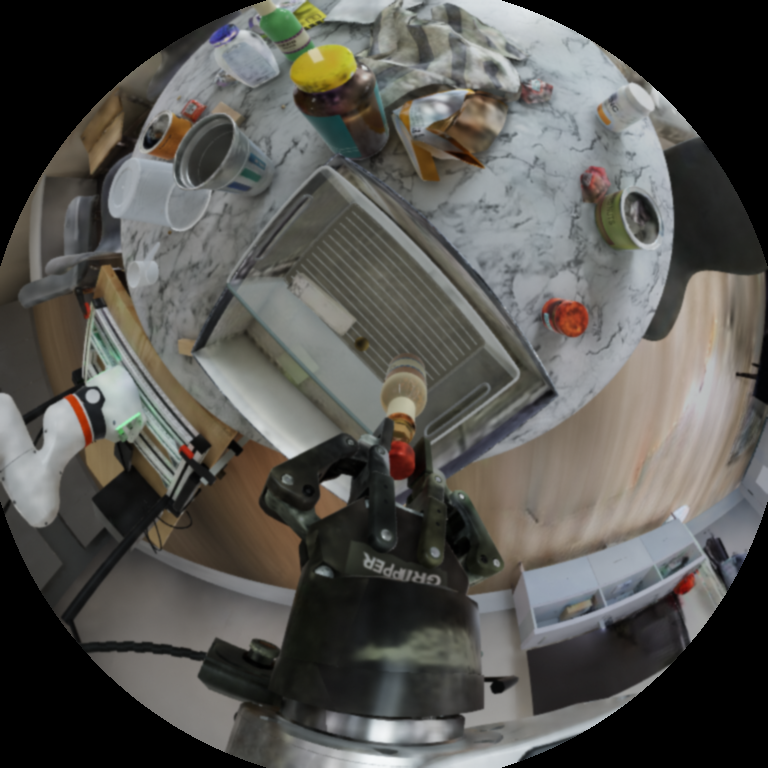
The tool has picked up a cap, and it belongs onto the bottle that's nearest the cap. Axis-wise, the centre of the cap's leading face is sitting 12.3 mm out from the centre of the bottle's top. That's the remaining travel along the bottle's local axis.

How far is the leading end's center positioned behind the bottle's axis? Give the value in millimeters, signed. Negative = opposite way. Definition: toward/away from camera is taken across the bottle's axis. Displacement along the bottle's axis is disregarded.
3.4

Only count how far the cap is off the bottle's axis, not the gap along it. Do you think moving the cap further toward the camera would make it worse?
No

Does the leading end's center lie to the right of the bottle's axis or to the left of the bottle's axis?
right

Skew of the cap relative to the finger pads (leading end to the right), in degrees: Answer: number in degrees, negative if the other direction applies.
1
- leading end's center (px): (397, 455)
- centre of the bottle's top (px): (396, 441)
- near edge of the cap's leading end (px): (399, 441)
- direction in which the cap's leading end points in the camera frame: [0.10, -0.39, 0.92]
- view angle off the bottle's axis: 33°
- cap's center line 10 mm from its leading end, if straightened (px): (396, 463)
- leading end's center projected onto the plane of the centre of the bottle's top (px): (398, 445)
